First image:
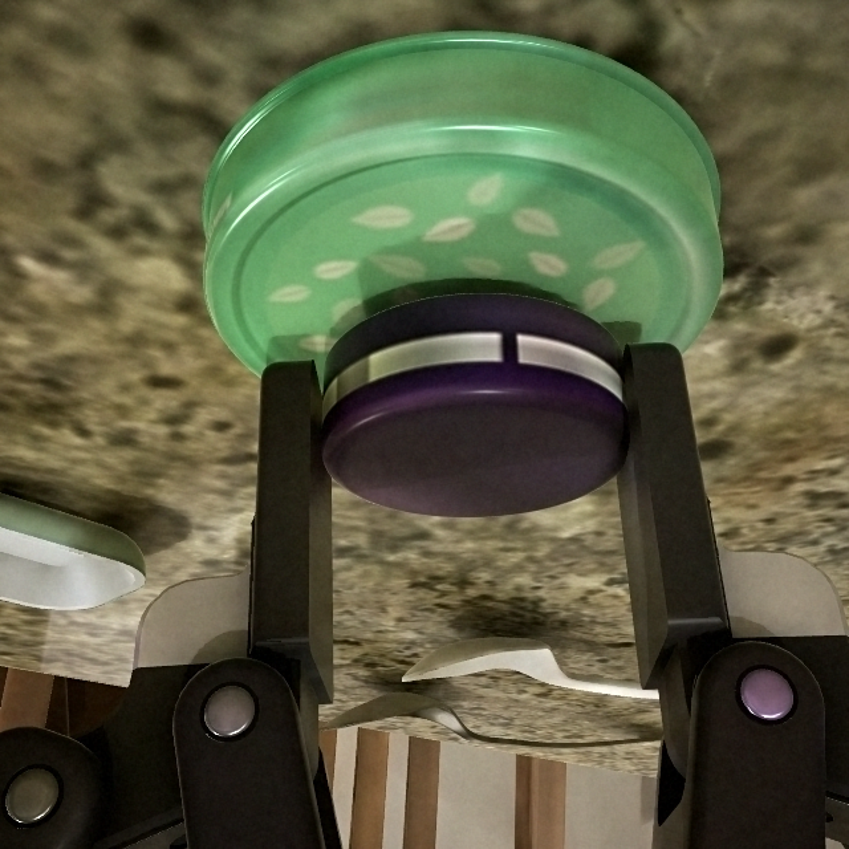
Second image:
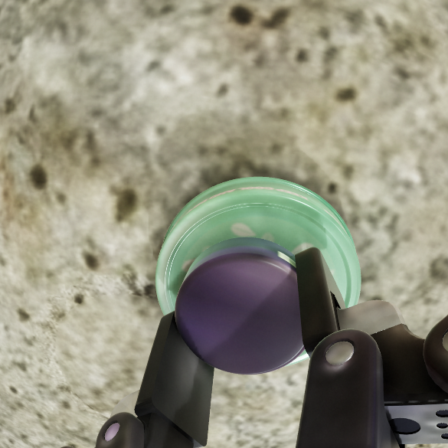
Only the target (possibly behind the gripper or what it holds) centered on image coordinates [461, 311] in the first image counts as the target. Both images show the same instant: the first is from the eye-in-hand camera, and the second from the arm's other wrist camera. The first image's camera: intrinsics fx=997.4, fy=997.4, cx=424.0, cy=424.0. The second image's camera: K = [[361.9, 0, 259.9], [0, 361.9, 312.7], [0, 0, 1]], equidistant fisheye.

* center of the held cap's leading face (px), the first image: (472, 372)
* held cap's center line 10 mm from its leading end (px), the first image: (475, 440)
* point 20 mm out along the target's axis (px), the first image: (465, 444)
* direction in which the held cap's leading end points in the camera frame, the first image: [-0.01, -0.90, 0.43]
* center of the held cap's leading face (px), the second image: (247, 298)
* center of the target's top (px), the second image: (257, 292)
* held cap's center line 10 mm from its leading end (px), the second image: (245, 315)
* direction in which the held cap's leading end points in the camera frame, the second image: [0.03, -0.53, 0.85]
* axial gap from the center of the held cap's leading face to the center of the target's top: 7.3 mm
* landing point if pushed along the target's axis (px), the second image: (248, 285)
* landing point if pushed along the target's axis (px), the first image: (471, 327)
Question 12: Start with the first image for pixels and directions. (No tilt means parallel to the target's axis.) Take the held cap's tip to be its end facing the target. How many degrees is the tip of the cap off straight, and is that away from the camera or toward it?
3°, toward the camera
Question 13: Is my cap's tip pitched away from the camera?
No.
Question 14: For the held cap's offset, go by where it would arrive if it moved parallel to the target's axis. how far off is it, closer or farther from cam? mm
farther, 3.7 mm
